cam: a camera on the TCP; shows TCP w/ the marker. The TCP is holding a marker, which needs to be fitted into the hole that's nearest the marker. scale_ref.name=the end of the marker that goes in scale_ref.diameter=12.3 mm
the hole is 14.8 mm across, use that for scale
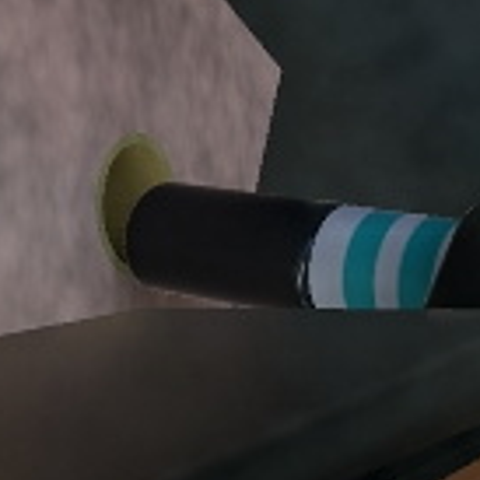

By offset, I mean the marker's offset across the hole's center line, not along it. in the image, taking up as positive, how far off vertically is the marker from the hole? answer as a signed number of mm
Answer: -3.4 mm
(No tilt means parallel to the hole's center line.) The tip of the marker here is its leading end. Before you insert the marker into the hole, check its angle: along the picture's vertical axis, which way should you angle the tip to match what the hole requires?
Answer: Down
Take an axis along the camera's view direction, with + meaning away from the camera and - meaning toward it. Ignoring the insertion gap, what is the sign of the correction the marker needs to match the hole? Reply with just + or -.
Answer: +
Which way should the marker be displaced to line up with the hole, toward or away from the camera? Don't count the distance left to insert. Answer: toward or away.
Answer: away
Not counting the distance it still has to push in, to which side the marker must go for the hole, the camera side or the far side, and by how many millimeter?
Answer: To the far side, 4.6 mm.
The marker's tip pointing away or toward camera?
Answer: away
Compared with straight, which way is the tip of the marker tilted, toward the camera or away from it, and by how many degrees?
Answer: Away from the camera, 9°
